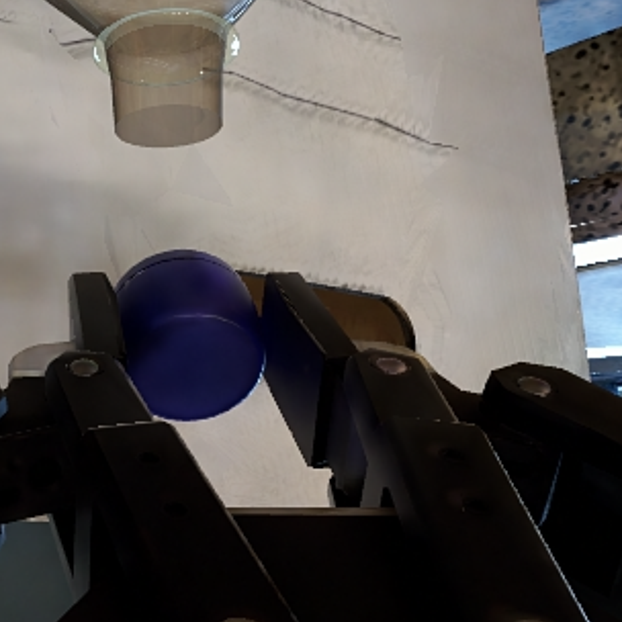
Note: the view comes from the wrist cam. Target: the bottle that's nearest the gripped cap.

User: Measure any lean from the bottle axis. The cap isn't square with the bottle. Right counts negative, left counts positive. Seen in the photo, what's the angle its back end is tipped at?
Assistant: -6.7°
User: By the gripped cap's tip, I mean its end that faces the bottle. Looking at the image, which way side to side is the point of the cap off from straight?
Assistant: Left
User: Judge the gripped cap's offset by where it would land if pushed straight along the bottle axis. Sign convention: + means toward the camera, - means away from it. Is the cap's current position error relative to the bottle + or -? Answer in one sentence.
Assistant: The error is -.
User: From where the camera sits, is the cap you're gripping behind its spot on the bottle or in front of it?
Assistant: Behind
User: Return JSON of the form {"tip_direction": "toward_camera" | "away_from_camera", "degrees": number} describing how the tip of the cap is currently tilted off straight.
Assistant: {"tip_direction": "away_from_camera", "degrees": 43.0}
